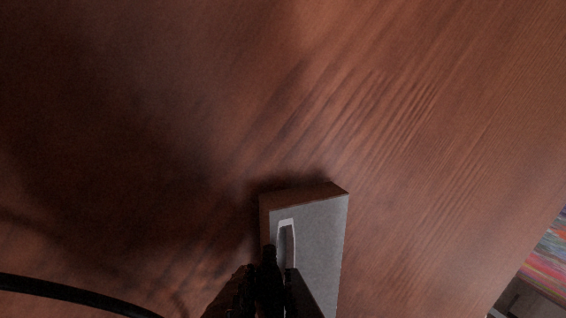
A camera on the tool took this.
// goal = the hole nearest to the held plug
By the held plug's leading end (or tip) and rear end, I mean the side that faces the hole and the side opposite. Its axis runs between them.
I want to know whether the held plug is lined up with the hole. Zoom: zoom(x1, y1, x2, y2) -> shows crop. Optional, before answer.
zoom(150, 138, 330, 318)
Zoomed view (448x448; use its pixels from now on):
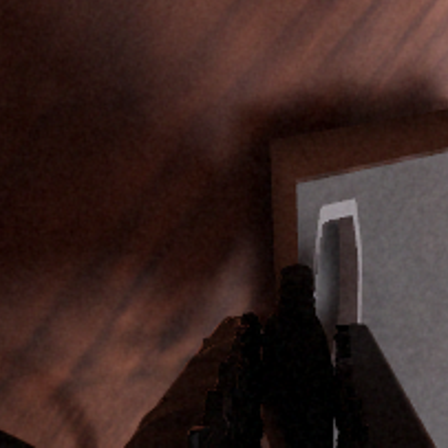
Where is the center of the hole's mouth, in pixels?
[337, 316]
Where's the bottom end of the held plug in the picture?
[282, 365]
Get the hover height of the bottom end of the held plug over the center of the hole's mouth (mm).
4.2 mm
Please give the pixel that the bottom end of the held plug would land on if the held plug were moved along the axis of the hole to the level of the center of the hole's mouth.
[275, 346]
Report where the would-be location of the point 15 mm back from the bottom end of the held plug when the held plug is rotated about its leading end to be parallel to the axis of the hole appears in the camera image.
[311, 445]
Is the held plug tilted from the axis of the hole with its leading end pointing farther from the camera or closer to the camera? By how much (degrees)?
farther, 10 degrees
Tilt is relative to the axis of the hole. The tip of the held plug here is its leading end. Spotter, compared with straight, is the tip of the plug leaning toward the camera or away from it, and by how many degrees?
Away from the camera, 10°
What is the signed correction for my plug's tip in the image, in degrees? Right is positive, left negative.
4°
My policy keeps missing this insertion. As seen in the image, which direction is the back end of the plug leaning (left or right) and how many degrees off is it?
Right, 4 degrees
